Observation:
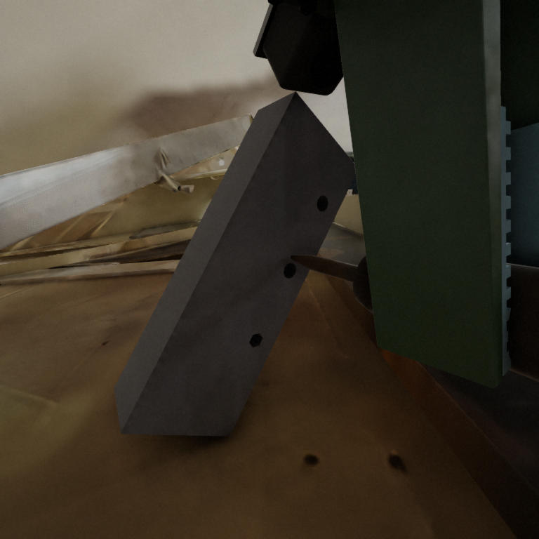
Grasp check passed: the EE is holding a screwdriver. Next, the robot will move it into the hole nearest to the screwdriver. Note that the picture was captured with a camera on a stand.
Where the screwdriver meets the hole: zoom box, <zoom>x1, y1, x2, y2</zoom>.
<zoom>260, 220, 360, 320</zoom>
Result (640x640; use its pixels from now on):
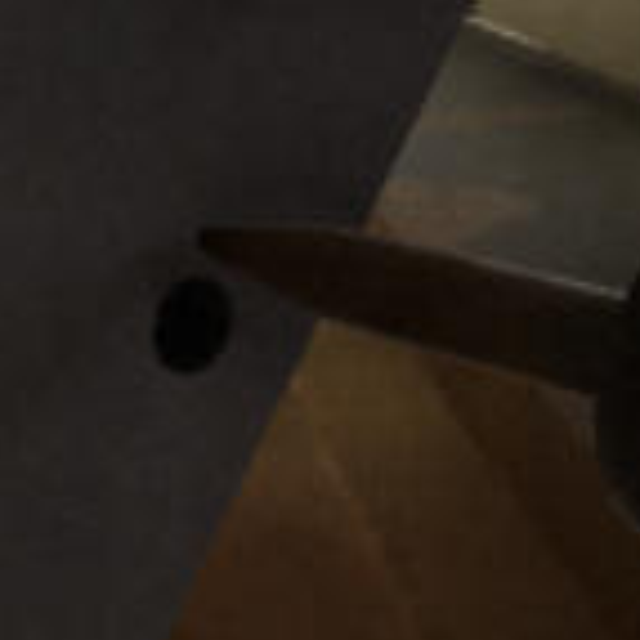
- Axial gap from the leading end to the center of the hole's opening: 1 mm
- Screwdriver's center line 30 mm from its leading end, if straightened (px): (548, 337)
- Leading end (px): (207, 240)
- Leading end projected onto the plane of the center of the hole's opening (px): (196, 237)
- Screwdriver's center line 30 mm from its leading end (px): (546, 333)
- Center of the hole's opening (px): (193, 325)
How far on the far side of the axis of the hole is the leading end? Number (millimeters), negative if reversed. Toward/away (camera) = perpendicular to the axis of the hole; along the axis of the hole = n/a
-2
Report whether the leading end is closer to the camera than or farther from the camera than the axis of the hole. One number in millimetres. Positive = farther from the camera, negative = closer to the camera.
-2
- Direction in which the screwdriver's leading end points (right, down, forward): [-0.55, -0.21, 0.81]
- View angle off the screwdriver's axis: 40.1°
